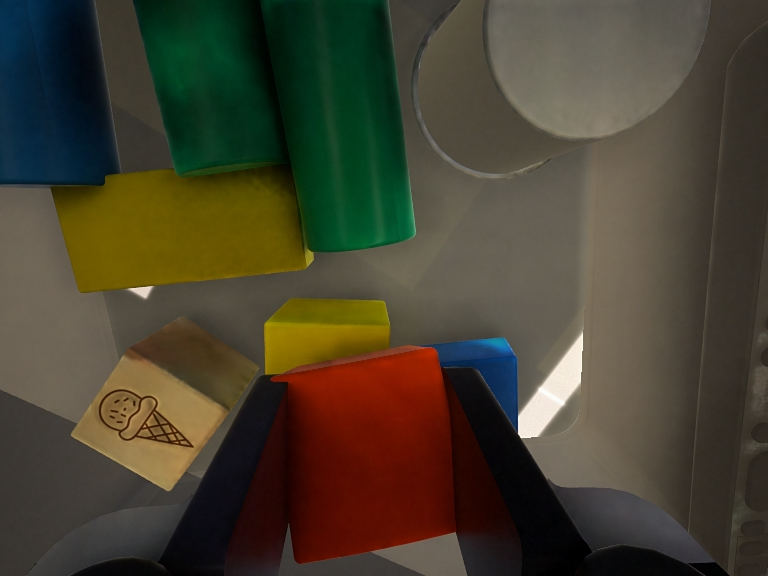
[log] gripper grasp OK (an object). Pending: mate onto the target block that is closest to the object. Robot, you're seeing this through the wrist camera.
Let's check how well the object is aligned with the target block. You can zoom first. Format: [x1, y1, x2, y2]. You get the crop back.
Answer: [110, 146, 540, 576]
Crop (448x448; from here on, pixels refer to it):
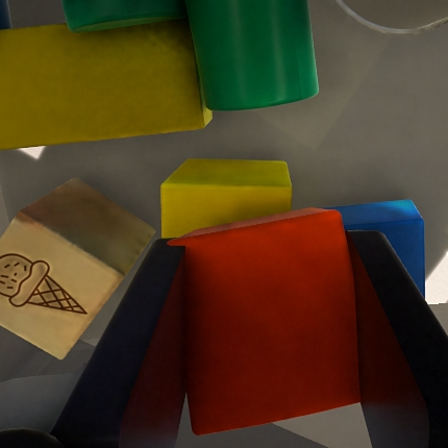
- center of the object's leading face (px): (265, 284)
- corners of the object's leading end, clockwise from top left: (191, 229), (315, 206), (341, 341), (212, 368)
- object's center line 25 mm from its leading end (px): (263, 312)
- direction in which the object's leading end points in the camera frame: [-0.03, 0.15, 0.99]
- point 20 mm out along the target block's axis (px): (214, 293)
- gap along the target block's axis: 7.3 mm
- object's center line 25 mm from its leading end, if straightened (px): (263, 368)
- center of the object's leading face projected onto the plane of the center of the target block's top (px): (265, 268)

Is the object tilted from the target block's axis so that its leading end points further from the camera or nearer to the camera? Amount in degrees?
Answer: further, 21 degrees

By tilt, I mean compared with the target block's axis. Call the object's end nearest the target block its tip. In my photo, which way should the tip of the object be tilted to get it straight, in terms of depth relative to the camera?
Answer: Toward the camera

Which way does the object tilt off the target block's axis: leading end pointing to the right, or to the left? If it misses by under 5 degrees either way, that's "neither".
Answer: neither

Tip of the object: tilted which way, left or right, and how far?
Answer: 3° to the right

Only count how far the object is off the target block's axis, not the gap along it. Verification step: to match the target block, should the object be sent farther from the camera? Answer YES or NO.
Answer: NO

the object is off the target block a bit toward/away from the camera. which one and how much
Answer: away, 4.8 mm

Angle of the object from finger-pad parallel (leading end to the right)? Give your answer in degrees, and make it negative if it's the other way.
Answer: 1

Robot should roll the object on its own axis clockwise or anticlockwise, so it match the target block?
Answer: clockwise

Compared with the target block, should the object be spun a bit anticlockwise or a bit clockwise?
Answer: clockwise

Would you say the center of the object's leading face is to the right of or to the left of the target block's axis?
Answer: right

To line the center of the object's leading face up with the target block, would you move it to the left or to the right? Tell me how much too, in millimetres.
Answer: left, 10.3 mm

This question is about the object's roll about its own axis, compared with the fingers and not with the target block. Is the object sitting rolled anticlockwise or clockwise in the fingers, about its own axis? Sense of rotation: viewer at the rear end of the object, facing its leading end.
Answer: anticlockwise
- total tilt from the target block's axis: 21 degrees
